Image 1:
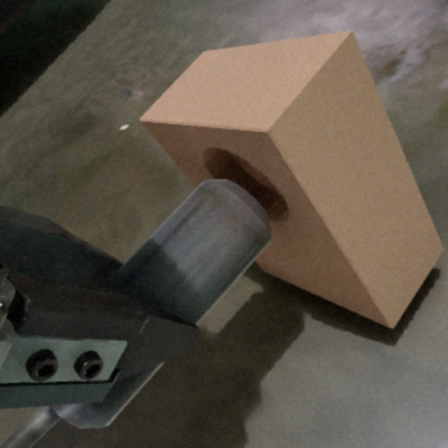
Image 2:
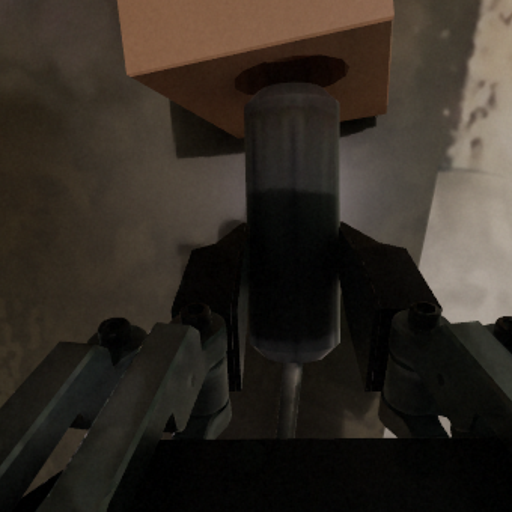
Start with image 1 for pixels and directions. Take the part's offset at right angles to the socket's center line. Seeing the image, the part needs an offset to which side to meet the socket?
The left

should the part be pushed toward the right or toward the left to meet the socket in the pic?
toward the left

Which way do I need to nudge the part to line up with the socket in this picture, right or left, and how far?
Left, 3.3 mm

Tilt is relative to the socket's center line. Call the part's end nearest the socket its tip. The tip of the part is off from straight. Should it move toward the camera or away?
away

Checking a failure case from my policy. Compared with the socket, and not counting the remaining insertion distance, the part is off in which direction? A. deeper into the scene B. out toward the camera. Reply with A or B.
A

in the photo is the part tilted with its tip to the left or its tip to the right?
right
